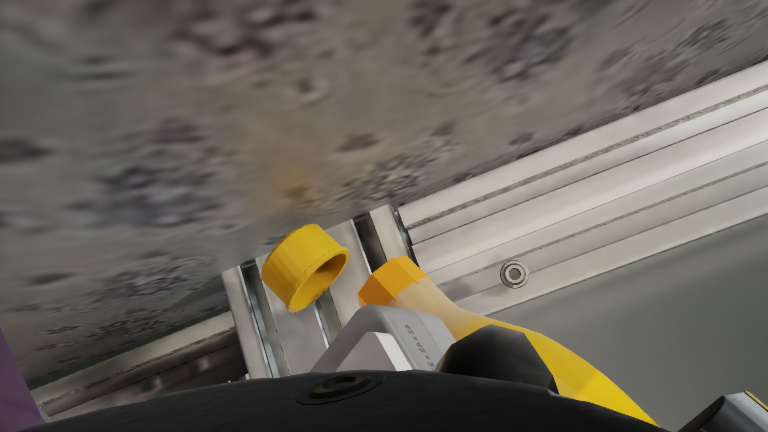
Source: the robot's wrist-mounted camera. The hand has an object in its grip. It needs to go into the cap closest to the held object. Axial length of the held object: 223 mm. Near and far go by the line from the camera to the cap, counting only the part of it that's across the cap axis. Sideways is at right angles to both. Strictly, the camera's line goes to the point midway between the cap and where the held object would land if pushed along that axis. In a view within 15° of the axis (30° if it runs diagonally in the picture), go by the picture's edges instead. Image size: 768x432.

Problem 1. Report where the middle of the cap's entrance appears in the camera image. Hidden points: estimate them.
(320, 281)

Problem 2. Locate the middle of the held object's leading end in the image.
(382, 280)

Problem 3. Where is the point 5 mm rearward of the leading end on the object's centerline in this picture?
(391, 289)

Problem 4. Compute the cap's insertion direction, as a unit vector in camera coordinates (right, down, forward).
[-0.72, -0.63, 0.27]

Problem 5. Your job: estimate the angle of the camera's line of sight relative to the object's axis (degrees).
70°

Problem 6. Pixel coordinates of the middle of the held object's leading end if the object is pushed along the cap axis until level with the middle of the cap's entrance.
(353, 252)

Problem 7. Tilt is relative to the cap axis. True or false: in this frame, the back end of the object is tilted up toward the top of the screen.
False

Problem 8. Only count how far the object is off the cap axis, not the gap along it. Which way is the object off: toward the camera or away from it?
Away from the camera, 6.0 mm.

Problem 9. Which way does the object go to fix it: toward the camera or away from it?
Toward the camera, 6.0 mm.

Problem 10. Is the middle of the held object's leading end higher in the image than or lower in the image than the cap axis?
higher

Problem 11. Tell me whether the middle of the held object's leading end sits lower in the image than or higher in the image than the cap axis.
higher

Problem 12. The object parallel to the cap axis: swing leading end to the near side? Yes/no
yes
